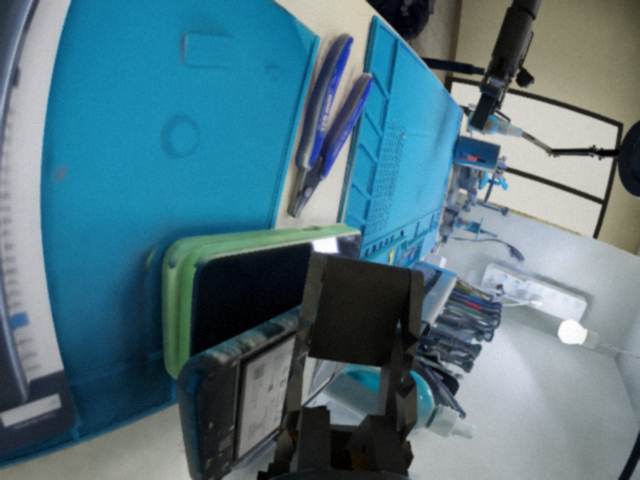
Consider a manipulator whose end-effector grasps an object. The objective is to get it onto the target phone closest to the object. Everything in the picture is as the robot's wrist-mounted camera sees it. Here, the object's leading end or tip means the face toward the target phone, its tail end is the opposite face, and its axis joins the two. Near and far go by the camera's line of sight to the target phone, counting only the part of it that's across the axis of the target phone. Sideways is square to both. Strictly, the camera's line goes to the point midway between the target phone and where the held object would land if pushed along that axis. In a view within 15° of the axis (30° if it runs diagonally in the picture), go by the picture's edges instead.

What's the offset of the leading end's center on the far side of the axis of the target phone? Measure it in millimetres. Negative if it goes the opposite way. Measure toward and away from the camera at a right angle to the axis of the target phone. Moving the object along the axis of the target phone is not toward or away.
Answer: -16.6
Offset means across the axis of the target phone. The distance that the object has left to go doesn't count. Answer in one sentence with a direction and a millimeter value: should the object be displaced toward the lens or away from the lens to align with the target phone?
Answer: It should be displaced 16.6 mm away from the lens.
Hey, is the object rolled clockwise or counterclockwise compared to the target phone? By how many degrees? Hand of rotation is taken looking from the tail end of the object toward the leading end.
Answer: counterclockwise, 1°
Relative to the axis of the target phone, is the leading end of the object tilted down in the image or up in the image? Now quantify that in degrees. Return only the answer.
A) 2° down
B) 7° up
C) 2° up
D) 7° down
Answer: A
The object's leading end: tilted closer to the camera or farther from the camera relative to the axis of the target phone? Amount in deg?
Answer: closer, 1°
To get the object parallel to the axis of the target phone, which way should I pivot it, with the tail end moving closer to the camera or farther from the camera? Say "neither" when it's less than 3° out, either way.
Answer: neither
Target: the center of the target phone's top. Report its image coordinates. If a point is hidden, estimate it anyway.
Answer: x=297, y=295
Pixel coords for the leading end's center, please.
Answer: x=304, y=353
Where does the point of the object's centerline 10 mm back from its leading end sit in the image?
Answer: x=320, y=361
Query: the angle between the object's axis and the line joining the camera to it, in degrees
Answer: 69°
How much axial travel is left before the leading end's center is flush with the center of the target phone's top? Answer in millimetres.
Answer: 30.1 mm
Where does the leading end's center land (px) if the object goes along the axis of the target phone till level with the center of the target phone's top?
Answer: x=264, y=329
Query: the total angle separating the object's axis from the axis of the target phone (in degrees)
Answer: 3°
